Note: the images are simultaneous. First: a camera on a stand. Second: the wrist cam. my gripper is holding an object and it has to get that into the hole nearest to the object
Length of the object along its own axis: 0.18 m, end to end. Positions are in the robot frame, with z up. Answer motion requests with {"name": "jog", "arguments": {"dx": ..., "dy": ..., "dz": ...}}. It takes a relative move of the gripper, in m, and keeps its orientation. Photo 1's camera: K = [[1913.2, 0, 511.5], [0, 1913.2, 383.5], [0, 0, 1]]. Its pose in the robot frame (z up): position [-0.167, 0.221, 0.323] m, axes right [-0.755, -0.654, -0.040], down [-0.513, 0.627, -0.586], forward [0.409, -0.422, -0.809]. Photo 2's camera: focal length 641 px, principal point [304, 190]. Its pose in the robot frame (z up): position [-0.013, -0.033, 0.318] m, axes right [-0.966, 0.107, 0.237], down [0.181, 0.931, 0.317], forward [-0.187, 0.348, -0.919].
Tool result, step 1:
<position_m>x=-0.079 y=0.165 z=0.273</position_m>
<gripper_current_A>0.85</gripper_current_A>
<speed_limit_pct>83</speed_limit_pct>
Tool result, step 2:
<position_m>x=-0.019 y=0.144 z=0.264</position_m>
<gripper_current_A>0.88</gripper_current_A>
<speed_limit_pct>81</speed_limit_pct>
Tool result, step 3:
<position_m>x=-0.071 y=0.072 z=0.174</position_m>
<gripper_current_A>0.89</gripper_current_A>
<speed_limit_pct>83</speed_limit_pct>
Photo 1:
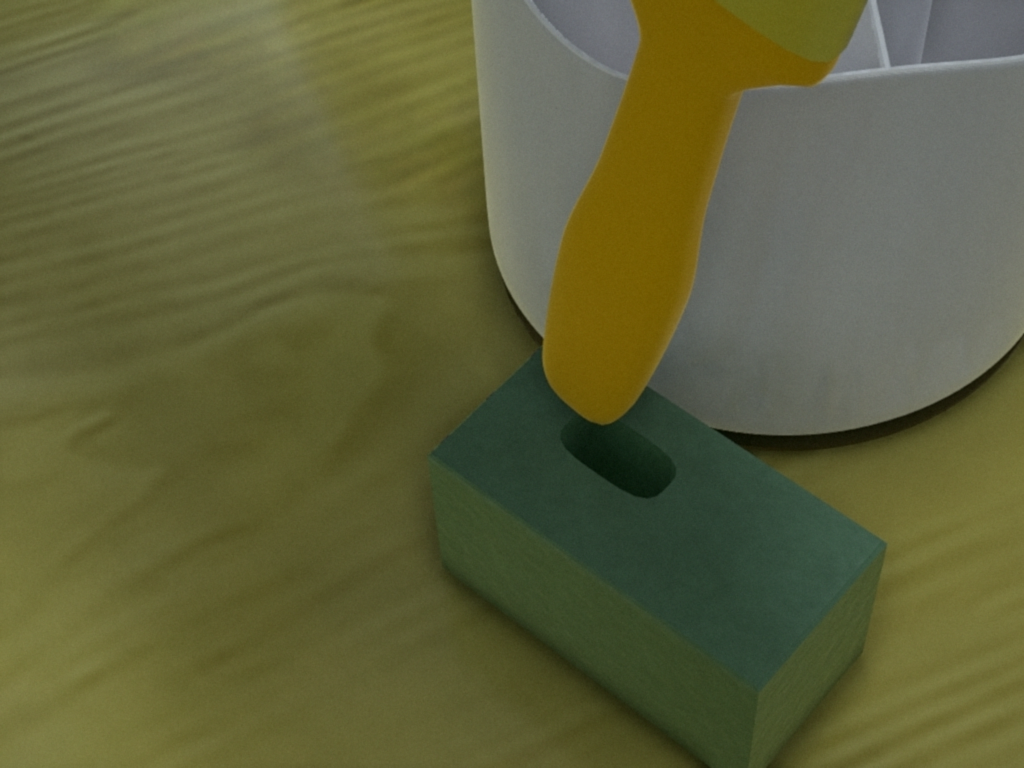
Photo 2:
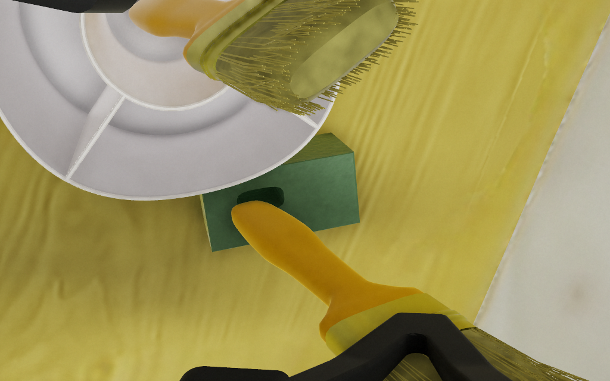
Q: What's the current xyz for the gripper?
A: x=-0.071 y=0.072 z=0.174
